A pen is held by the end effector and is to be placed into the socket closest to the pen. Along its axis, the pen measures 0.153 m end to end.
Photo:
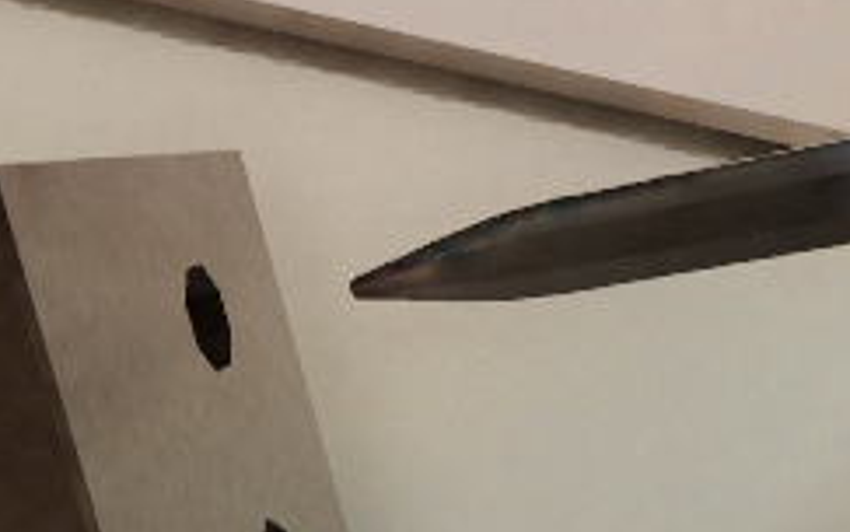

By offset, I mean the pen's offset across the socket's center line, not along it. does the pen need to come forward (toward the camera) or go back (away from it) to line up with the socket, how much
forward, 3 mm

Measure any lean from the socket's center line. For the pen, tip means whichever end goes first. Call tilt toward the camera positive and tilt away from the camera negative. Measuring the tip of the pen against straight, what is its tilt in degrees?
-10°

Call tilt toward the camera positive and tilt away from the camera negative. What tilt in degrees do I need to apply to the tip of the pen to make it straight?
+10°

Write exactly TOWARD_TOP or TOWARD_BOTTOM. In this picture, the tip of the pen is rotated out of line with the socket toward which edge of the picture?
TOWARD_TOP

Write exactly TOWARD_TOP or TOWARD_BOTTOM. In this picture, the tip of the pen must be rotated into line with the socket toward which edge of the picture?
TOWARD_BOTTOM

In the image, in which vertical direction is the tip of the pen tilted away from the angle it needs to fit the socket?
Up

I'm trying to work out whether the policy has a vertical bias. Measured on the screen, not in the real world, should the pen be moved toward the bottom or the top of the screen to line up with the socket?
Top

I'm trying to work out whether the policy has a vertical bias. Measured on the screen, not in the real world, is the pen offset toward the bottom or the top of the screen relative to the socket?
Bottom

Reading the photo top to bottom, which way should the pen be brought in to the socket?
Toward the top
